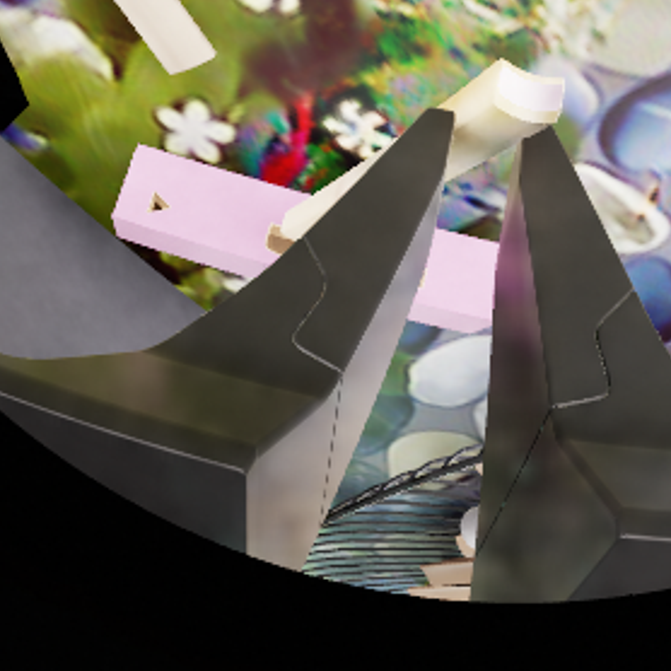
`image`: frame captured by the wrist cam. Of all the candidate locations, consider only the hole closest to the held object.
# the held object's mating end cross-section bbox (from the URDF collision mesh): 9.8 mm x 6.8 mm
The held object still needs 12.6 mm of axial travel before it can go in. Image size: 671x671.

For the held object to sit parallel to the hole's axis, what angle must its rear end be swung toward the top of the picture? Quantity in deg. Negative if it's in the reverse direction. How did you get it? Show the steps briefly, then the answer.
Leading end at (299, 228)
50 mm back along its center line: (349, 201)
If it were straight, that would be at (331, 177)
The difference has a component of 23.4 px toward the bottom of the picture
At about 4.62 px/mm, that's 23.4 / 4.62 = 5.1 mm
Its rear end leans asin(5.1 / 50) = 6° that way, so its leading end points toward the top of the picture
Answer: 6
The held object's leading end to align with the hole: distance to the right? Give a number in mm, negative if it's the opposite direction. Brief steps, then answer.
Leading end at (299, 228), hole at (286, 242)
Gap along the axis ≈ 12.6 mm
Pushed straight in, it lands at (293, 238)
Its miss has a component of 7.2 px to the right
Scale that way ≈ 3.69 px/mm
Offset = 7.2 / 3.69 = 2.0 mm
Answer: -2.0
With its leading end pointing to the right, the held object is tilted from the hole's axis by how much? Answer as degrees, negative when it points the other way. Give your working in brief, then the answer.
Leading end at (299, 228)
50 mm back along its center line: (349, 201)
If it were straight, that would be at (331, 177)
The difference has a component of 17.8 px to the right
At about 4.78 px/mm, that's 17.8 / 4.78 = 3.7 mm
Its rear end leans asin(3.7 / 50) = 4° that way, so its leading end points to the left
Answer: -4
